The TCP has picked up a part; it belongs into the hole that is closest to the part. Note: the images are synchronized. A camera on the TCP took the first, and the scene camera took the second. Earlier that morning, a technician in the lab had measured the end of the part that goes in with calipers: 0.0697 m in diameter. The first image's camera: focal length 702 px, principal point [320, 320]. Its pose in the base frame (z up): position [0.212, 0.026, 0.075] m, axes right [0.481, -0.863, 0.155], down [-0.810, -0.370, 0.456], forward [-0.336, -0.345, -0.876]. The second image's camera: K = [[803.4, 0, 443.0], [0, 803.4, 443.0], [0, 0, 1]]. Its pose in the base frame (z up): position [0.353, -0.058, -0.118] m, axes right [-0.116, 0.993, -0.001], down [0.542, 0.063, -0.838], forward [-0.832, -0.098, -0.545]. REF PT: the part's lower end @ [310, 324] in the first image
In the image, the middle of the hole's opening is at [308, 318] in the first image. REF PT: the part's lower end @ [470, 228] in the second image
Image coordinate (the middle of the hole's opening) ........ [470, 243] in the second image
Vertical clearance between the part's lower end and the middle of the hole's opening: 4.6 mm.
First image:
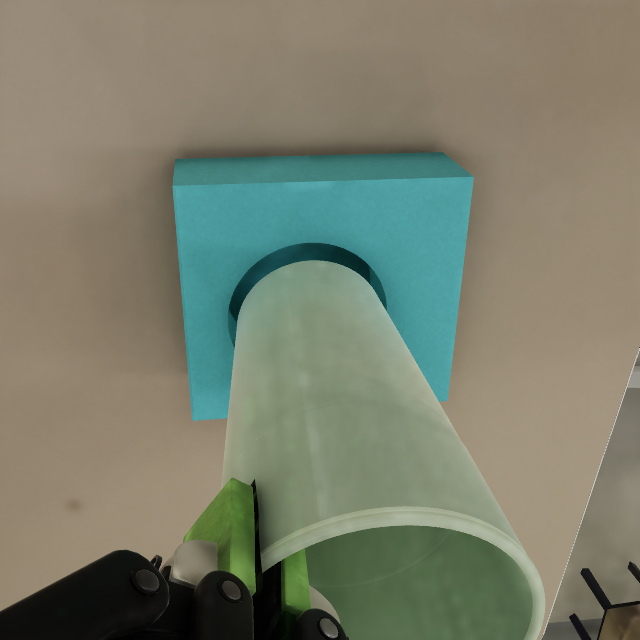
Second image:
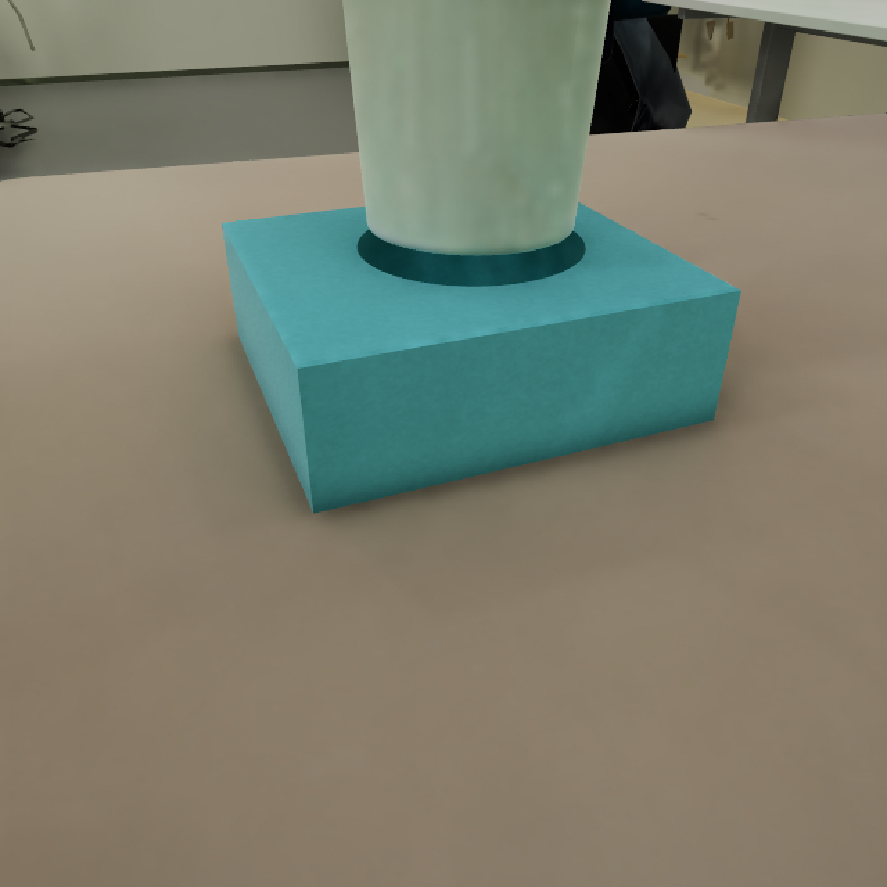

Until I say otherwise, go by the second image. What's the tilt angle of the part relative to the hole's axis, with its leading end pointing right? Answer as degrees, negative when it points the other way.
0
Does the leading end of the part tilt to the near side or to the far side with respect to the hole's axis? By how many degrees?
near side, 4°
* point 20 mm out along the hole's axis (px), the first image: [315, 339]
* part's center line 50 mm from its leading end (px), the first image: [324, 390]
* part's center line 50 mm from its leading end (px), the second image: [474, 53]
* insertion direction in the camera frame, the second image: [0.00, 0.84, 0.55]
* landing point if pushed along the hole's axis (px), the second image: [469, 242]
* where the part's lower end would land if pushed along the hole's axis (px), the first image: [308, 319]
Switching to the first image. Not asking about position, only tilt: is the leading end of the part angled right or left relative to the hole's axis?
right
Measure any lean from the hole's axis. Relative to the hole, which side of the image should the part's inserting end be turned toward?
Left
